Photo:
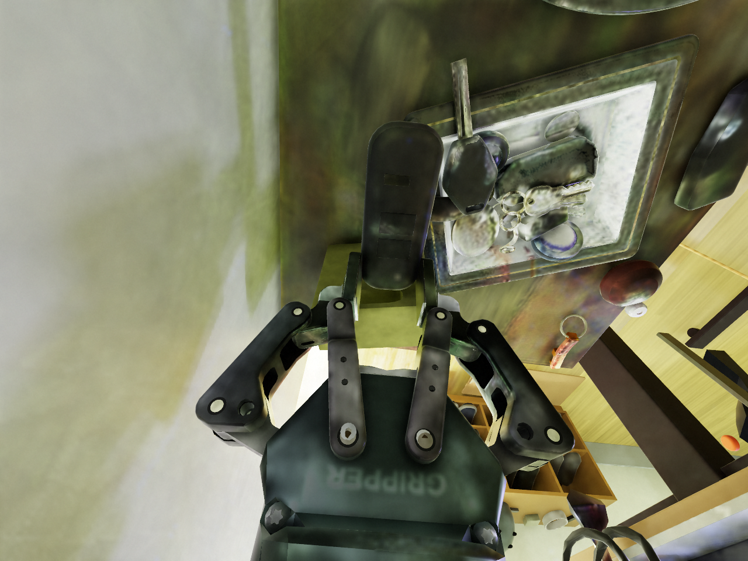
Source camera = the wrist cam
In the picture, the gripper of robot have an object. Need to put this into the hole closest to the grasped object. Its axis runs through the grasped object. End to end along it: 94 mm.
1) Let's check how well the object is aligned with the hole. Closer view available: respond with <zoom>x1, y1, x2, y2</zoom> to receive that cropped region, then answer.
<zoom>210, 100, 540, 430</zoom>
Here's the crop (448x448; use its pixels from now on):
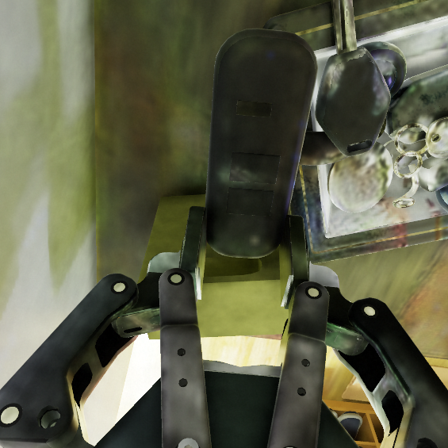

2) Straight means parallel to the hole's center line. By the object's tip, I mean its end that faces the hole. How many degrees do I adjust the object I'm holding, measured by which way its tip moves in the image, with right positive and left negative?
8°

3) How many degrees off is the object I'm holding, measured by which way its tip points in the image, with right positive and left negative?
-8°

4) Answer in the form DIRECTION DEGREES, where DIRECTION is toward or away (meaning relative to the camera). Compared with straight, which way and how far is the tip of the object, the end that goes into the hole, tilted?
away 2

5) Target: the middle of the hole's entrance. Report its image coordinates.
(222, 266)

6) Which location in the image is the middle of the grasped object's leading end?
(240, 253)

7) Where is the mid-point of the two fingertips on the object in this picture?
(244, 223)

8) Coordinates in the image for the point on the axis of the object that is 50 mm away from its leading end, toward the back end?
(254, 154)

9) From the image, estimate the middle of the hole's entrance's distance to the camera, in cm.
19.3 cm

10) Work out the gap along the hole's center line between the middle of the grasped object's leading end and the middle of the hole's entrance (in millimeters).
7.3 mm

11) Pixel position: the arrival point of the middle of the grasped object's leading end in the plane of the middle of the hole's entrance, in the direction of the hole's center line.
(241, 266)

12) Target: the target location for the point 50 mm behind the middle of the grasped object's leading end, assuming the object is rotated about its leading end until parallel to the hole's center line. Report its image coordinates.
(235, 152)

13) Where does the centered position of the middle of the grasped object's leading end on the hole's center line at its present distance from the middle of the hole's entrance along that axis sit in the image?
(221, 253)
